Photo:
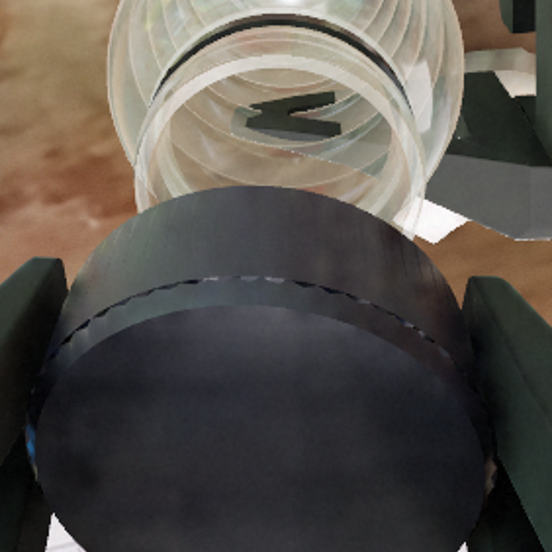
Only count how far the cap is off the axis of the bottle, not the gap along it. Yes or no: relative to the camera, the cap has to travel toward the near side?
Yes
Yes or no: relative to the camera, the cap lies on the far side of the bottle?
Yes
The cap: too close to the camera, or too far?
Too far
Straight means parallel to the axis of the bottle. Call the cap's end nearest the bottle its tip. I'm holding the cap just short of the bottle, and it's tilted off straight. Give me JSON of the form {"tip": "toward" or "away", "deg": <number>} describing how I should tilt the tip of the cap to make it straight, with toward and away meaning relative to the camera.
{"tip": "away", "deg": 6}
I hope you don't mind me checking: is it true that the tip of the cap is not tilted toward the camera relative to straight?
No
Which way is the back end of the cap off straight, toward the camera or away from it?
Away from the camera, by 6°.
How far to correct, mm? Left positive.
-1 mm
